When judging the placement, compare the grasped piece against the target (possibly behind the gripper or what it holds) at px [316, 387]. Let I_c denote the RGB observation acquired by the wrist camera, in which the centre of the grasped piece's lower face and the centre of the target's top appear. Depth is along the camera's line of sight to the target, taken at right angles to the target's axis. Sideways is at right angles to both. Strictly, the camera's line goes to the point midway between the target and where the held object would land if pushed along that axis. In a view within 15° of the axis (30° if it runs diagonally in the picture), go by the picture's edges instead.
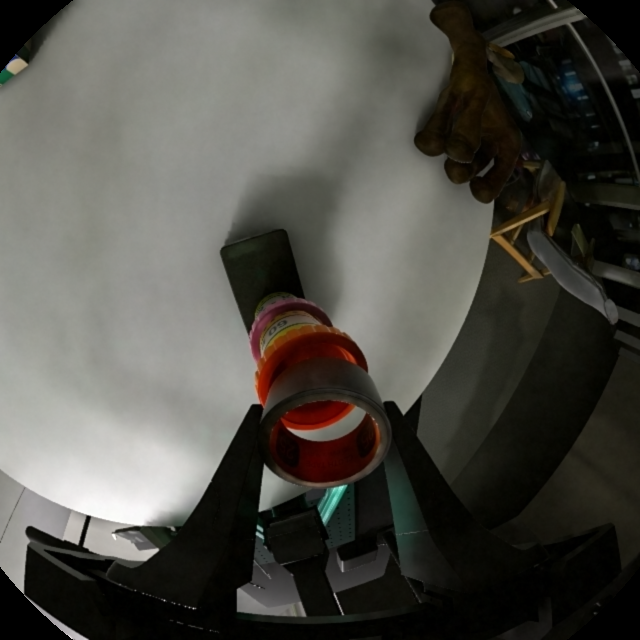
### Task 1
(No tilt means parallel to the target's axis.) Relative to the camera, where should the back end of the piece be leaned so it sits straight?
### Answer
Away from the camera

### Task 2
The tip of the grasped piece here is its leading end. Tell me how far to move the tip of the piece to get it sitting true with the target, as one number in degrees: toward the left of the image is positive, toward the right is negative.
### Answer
12°

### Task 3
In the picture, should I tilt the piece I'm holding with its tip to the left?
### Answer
Yes

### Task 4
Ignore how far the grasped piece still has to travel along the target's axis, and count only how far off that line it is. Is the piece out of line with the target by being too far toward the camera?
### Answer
No

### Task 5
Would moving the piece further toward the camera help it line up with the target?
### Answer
Yes

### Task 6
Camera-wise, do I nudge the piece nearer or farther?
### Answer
nearer
